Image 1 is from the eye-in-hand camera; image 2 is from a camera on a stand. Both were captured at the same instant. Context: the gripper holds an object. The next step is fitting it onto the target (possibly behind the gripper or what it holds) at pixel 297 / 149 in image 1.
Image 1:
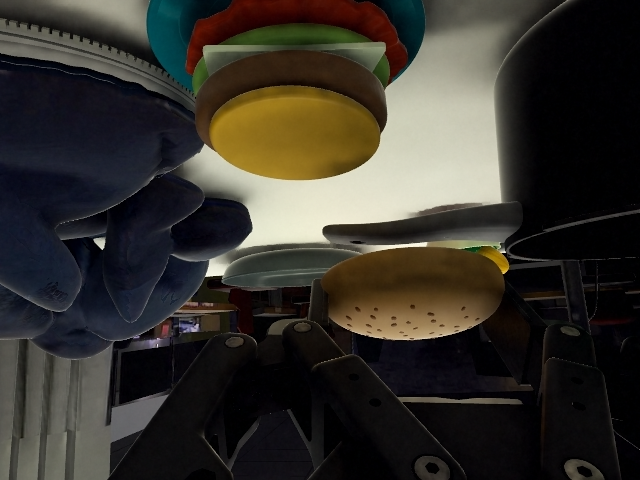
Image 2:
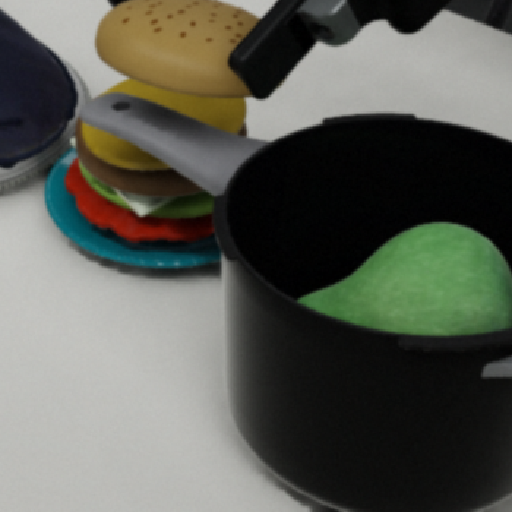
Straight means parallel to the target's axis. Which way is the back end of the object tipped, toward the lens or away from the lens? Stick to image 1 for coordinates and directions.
Toward the lens
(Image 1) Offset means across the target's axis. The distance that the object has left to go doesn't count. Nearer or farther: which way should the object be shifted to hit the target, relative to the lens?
Nearer
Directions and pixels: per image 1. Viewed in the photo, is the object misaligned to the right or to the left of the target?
Right
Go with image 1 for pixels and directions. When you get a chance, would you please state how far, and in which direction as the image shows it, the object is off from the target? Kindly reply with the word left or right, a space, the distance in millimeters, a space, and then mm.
right 37.0 mm
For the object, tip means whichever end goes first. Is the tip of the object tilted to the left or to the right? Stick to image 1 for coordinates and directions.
The tip is tilted to the right.
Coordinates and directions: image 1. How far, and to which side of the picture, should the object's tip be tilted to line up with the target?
2° to the left
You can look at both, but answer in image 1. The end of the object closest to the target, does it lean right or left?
It leans right.
